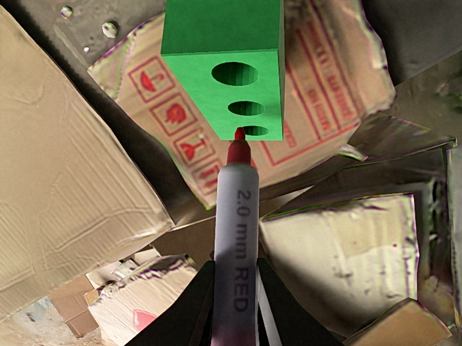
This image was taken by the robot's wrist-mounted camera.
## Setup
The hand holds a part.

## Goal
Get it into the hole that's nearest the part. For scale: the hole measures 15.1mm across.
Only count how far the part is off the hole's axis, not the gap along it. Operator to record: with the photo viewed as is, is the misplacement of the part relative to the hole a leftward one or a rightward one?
Leftward
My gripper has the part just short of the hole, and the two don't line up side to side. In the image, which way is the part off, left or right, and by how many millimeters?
Left, 2.0 mm
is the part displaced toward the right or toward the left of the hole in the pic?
toward the left
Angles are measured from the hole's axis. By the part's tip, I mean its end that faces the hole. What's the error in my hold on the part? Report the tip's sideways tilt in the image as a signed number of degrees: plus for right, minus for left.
-1.5°
